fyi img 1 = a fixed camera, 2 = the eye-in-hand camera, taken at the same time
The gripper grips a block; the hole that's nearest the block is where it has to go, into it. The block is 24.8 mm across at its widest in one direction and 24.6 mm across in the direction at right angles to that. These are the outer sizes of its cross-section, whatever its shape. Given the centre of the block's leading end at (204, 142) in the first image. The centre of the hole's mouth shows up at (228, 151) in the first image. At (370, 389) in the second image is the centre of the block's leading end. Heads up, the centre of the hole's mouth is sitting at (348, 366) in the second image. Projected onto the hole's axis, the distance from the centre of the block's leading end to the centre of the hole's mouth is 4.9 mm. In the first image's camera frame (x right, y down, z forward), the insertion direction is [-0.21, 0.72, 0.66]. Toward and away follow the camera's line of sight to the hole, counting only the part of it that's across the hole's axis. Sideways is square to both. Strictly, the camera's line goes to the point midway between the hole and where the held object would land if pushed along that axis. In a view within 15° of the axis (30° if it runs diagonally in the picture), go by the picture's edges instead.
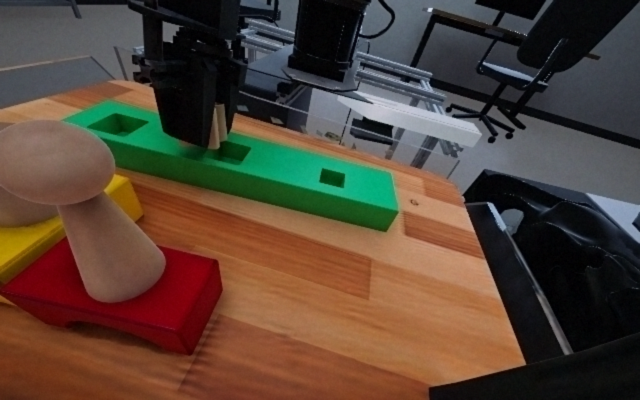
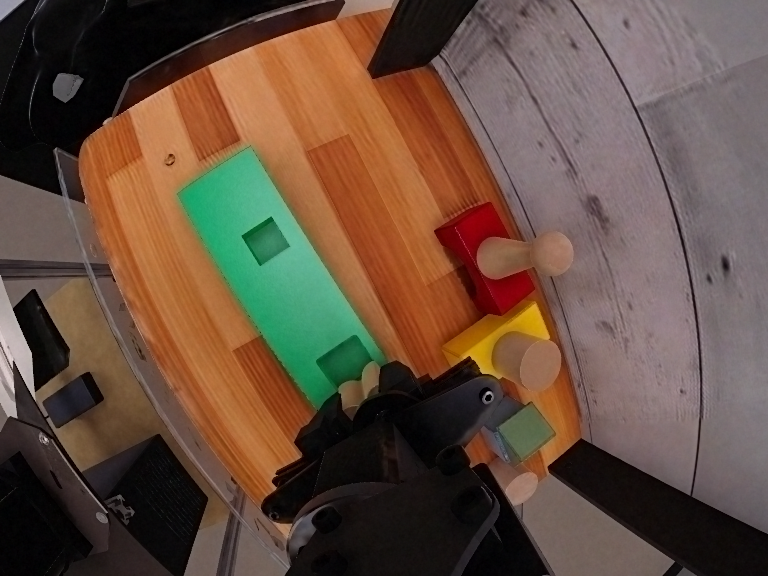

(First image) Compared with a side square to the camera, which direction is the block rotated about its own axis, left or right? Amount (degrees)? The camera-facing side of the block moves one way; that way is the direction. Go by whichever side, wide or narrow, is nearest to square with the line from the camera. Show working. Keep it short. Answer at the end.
Across its leading end, its midline runs from (186, 140) to (223, 144)
Square to the camera, that would run from (184, 142) to (223, 141)
So it's rolled about 22° left
Final answer: 22° left
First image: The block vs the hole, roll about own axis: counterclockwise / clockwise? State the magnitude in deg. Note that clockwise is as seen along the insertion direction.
8° counterclockwise
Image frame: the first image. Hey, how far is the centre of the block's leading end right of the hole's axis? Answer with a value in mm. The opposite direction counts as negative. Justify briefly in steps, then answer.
Leading end at (204, 142), hole at (228, 151)
Gap along the axis ≈ 4.9 mm
Pushed straight in, it lands at (205, 148)
Its miss has a component of 22.2 px left
Scale that way ≈ 1.52 px/mm
Offset = 22.2 / 1.52 = 14.6 mm
Final answer: -14.6
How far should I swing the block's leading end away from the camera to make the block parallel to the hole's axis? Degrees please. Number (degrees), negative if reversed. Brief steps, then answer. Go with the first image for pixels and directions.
If it were straight, the block would be seen about 59° from end-on
It's seen about 71° from end-on
Its rear end leans 71 - 59 = 12° farther from the camera, so its leading end points closer to the camera
Final answer: 12
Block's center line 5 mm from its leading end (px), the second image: (371, 393)
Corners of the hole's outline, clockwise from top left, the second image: (314, 360), (355, 333), (382, 372), (342, 399)
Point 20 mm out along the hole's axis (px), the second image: (354, 377)
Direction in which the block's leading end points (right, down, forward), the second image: [-0.14, -0.22, 0.97]
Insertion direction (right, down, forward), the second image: [-0.23, -0.04, 0.97]
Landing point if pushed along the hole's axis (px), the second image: (368, 386)
